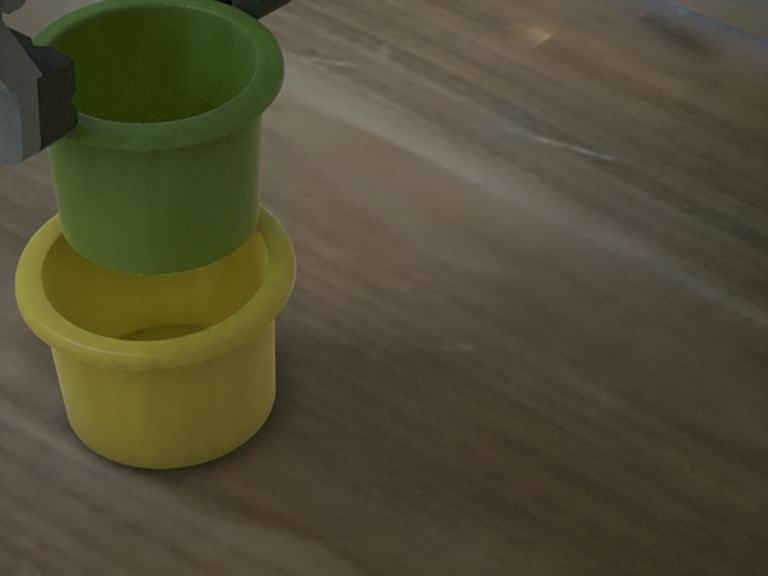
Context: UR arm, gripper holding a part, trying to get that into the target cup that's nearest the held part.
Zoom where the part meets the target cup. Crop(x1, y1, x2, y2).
crop(10, 0, 440, 430)
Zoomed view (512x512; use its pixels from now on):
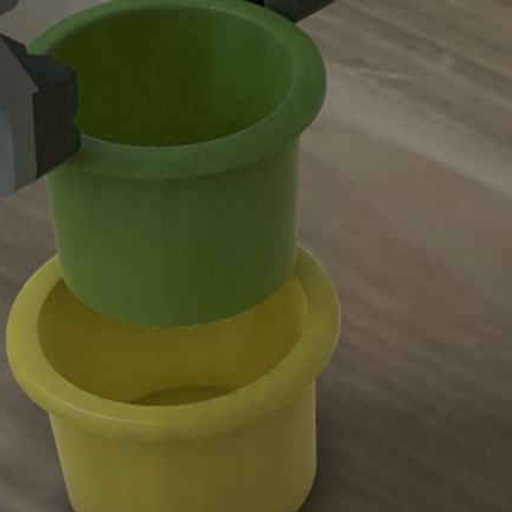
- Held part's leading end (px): [178, 258]
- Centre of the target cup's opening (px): [172, 314]
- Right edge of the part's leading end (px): [296, 247]
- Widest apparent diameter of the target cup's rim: 271 px
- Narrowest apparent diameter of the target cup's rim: 171 px
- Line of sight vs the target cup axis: 51°
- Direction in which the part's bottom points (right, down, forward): [0.01, 0.79, 0.61]
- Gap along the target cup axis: 4.0 mm
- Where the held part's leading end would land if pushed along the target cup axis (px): [180, 276]

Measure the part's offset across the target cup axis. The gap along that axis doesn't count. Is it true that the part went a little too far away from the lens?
Yes

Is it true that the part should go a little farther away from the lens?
No

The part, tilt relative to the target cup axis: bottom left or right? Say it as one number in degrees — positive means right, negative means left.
-2

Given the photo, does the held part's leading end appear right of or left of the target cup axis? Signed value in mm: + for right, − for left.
2.2

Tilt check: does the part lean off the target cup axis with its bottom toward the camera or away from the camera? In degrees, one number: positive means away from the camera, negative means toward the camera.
-3

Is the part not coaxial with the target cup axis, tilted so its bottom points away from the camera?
No
